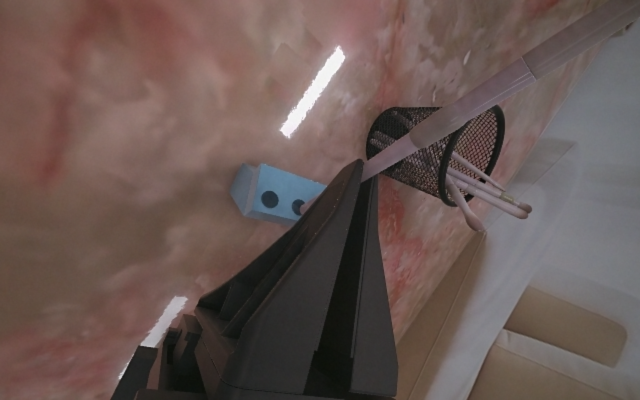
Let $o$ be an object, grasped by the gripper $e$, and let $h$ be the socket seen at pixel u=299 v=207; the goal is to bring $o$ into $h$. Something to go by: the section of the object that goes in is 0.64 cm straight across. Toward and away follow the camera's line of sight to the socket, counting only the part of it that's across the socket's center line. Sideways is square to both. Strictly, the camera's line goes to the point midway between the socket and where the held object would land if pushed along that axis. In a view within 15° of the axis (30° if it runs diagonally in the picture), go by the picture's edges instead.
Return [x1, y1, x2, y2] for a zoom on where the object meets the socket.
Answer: [240, 170, 340, 270]
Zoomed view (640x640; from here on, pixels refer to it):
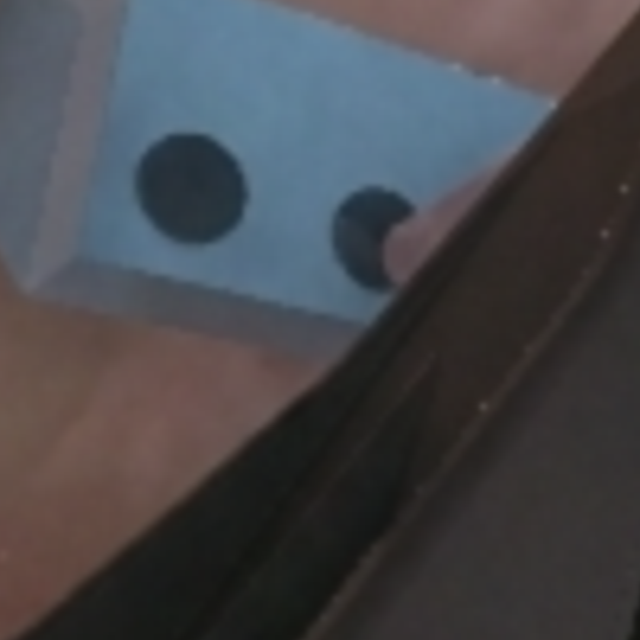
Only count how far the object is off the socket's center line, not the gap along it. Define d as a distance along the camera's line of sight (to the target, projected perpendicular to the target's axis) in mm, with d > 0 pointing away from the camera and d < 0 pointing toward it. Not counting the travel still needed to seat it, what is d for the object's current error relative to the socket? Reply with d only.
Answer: -7
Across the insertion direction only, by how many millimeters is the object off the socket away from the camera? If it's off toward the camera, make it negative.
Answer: -7 mm
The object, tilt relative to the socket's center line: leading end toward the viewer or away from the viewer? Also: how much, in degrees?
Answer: Hard to tell from this view: somewhere between 10° toward and 19° away. A closer look or another angle would help.
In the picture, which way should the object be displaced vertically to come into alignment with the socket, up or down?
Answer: Up
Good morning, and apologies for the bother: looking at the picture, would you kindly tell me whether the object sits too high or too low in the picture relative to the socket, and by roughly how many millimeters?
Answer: Too low, by 3 mm
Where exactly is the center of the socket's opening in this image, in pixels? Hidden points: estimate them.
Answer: (380, 239)
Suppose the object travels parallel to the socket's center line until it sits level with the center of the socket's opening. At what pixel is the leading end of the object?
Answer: (339, 292)
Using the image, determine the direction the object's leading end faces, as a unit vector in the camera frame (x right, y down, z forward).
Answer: [-0.56, 0.35, 0.75]
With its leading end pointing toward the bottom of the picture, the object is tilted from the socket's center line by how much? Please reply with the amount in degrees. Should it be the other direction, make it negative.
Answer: 4
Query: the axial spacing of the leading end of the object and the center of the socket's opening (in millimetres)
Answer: 13 mm
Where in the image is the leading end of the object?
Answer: (398, 265)
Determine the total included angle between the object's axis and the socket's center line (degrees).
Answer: 7°
